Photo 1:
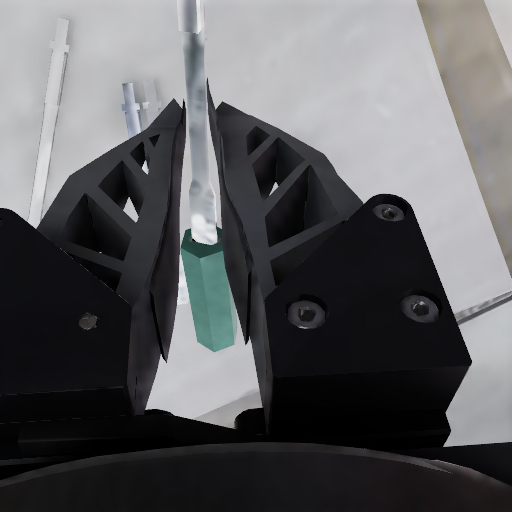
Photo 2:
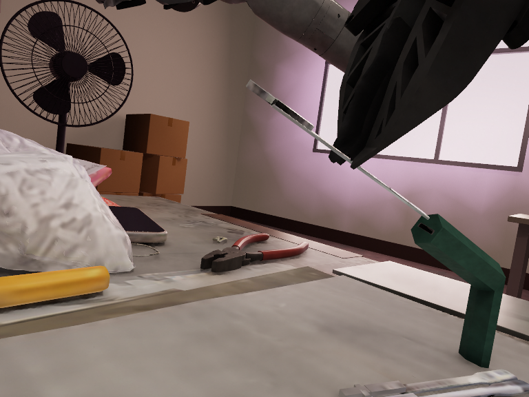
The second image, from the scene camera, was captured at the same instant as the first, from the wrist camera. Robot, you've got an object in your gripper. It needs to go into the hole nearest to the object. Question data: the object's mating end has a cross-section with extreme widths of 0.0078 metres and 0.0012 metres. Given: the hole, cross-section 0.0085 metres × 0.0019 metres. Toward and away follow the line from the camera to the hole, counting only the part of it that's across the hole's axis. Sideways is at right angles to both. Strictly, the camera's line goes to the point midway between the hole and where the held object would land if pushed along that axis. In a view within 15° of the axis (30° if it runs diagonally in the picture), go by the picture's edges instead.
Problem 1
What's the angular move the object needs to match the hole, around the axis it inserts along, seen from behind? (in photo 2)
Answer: 10 degrees counterclockwise
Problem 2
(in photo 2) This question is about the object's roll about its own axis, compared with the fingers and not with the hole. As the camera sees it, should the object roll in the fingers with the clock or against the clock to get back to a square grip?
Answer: against the clock
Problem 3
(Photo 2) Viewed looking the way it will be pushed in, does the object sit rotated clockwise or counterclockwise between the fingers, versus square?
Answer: clockwise
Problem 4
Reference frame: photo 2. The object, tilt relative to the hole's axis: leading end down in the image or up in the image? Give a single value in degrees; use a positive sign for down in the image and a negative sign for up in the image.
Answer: -2
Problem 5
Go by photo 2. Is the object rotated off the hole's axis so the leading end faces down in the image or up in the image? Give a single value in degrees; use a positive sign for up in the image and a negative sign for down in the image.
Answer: 2
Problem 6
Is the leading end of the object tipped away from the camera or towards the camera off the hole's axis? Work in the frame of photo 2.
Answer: Towards
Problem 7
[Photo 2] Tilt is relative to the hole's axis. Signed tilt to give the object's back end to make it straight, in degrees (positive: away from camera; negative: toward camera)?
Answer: -3°
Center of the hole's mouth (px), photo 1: (204, 239)
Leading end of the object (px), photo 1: (204, 242)
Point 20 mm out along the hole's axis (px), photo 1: (197, 190)
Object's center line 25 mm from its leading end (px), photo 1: (200, 176)
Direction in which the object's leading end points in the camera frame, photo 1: [-0.02, 0.70, 0.71]
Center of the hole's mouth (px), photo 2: (426, 228)
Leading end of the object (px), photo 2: (426, 216)
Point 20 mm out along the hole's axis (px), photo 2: (396, 205)
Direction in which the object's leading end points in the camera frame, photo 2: [0.80, 0.49, 0.34]
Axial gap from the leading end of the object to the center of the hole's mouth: 3 mm
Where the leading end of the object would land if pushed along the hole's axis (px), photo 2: (430, 219)
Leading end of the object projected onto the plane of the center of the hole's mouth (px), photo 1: (205, 249)
